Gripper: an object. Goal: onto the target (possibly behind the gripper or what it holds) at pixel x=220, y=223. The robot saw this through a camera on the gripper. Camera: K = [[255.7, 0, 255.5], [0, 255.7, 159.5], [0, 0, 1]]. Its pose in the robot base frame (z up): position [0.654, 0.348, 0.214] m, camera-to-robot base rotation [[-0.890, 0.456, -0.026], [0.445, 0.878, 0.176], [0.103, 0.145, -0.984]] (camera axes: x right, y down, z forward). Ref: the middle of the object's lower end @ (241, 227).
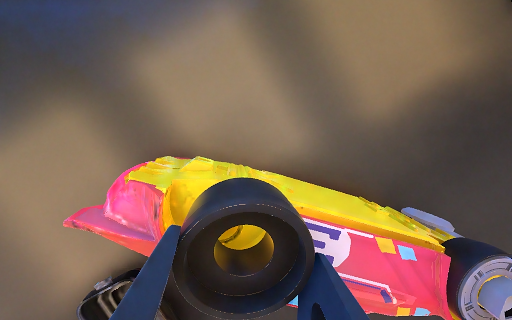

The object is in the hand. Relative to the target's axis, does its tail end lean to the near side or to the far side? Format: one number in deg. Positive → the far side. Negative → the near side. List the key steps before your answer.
If it were straight, the object would be seen about 23° from end-on
It's seen about 33° from end-on
Its tail end leans 33 - 23 = 10° to the far side, so its leading end points to the near side
Final answer: +10
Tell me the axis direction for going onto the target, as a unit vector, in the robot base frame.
[0.00, 0.00, -1.00]
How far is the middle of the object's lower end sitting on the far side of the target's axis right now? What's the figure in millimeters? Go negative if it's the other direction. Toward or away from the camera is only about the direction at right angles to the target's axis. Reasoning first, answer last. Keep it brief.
Leading end at (241, 227), target at (220, 223)
Gap along the axis ≈ 5.9 mm
Pushed straight on, it lands at (240, 221)
Its miss has a component of 1.2 px to the near side
Scale that way ≈ 2.22 px/mm
Offset = 1.2 / 2.22 = 0.5 mm
Final answer: -0.5
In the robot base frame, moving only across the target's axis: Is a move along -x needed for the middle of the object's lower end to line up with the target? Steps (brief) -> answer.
Move right ≈ -8.6 mm, along [-0.89, 0.45, 0.00]
Move to the far side ≈ 0.5 mm, along [0.45, 0.89, 0.00]
x: -8.6 × -0.89 + 0.5 × 0.45 = 7.9 mm
Final answer: no
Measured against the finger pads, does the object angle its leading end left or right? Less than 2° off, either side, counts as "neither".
neither
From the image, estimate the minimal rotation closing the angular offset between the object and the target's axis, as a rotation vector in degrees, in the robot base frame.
[10, -3, 0]
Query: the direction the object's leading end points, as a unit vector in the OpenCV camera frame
[-0.13, -0.32, 0.94]
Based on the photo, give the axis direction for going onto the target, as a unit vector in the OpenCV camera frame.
[-0.10, -0.14, 0.98]
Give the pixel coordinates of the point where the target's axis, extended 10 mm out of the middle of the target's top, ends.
(219, 233)
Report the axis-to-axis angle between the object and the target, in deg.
10
